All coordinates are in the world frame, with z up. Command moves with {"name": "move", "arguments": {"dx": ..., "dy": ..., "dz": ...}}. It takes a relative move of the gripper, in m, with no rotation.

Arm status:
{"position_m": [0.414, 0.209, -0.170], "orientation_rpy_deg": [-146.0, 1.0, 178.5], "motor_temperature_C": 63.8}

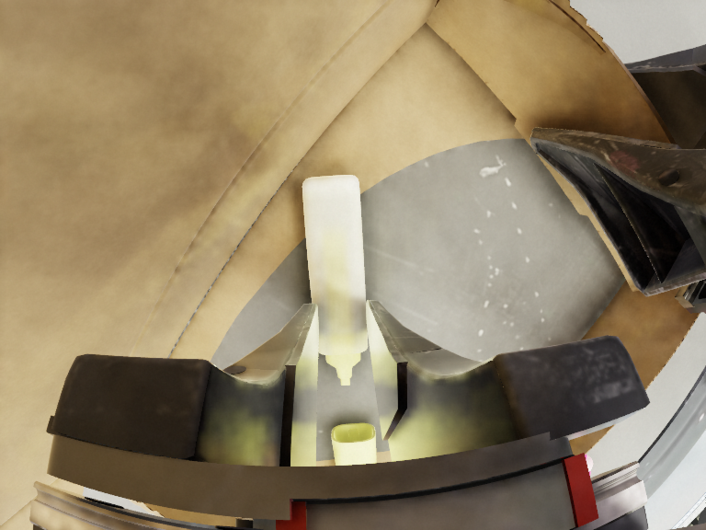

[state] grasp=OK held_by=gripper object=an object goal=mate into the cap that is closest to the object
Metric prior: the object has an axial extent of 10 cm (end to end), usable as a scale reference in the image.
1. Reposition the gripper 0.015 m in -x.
{"name": "move", "arguments": {"dx": -0.015, "dy": 0.000, "dz": 0.000}}
